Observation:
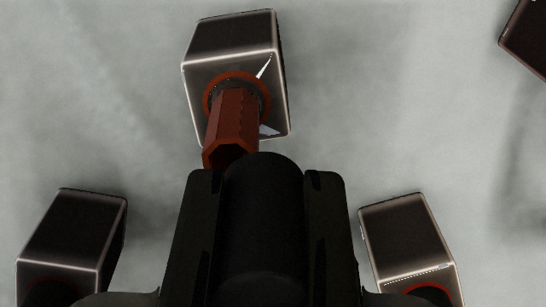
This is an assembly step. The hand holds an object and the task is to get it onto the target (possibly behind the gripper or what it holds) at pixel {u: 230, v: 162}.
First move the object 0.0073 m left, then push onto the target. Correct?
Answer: Yes. It's already straight, so go ahead.
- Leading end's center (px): [263, 187]
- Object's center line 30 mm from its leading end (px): [262, 293]
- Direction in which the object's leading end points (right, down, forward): [-0.01, -0.49, 0.87]
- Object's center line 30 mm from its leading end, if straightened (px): [264, 292]
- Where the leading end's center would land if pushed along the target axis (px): [263, 162]
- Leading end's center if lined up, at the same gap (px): [227, 187]
